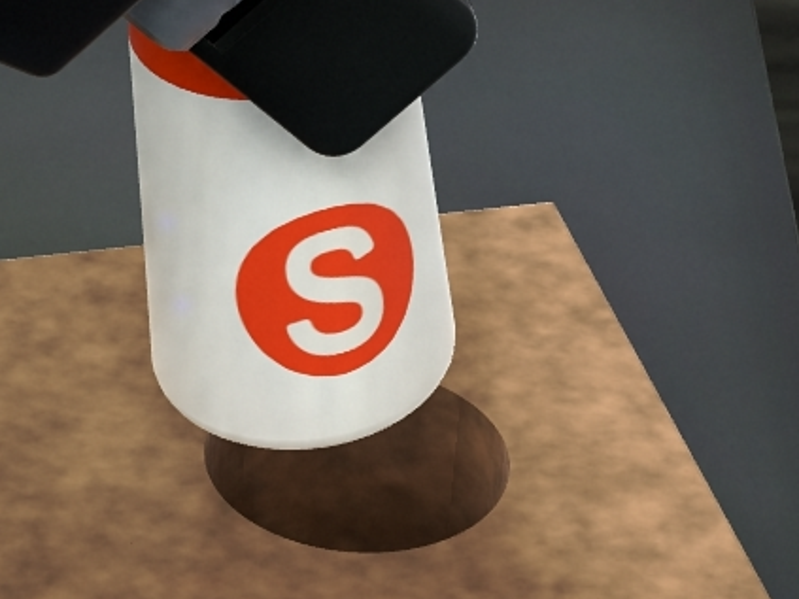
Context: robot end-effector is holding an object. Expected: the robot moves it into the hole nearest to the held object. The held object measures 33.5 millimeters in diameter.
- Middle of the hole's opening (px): [357, 457]
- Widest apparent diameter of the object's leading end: 293 px
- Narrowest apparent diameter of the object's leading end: 185 px
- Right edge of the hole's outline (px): [510, 467]
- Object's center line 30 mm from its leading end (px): [281, 144]
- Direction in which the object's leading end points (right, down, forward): [0.06, 0.77, 0.64]
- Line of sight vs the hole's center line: 53°
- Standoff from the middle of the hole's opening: 12.7 mm
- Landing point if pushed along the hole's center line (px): [299, 453]
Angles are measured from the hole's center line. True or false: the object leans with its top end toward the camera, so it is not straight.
True
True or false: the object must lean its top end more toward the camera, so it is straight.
False
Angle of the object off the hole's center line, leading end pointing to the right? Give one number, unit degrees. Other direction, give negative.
+8
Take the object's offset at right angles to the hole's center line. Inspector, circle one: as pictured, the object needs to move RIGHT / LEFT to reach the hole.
Right
